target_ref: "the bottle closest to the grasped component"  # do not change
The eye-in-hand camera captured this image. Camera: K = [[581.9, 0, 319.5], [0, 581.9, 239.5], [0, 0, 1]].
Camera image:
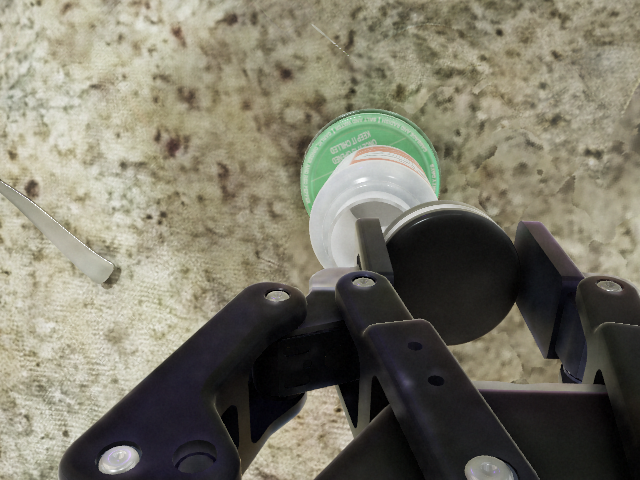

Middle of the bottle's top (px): x=374, y=244
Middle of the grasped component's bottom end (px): x=440, y=265
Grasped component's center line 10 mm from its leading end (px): x=446, y=276
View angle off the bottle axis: 14 degrees
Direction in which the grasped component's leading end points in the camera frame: [0.03, -0.29, 0.96]

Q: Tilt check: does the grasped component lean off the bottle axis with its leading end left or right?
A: Left

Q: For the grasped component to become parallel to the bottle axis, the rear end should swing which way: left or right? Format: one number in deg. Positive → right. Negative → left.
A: -5

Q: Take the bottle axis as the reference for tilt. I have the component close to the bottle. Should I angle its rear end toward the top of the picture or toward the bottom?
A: Top

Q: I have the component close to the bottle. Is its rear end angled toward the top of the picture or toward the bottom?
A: Bottom

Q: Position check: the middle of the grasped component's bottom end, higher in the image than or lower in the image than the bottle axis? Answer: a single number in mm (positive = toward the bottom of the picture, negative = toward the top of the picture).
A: 0.6

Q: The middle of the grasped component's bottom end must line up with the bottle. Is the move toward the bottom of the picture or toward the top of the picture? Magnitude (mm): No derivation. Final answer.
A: Up, 0.6 mm

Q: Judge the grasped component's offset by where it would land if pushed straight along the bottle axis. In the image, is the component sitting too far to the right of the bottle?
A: Yes
